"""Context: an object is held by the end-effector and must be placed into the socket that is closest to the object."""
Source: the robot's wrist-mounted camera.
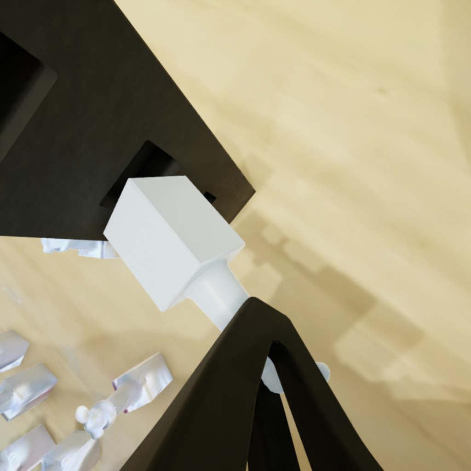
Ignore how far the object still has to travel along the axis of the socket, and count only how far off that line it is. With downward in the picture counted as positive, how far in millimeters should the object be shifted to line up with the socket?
-5.0 mm
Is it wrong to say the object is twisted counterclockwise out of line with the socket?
No
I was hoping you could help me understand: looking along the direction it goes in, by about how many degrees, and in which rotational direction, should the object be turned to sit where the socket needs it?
24° clockwise
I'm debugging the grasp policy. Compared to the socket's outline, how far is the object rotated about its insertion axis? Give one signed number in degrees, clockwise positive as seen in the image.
-24°
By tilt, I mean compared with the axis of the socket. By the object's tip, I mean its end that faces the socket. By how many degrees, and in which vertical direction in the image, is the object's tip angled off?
8° up
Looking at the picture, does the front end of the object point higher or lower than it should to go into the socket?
higher
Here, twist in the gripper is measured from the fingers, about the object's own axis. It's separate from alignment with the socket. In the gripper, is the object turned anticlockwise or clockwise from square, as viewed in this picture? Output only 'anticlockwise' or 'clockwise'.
anticlockwise
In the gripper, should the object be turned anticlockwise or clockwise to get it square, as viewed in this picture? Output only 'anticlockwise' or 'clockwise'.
clockwise
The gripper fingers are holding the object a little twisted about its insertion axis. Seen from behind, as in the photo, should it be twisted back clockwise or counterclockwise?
Clockwise
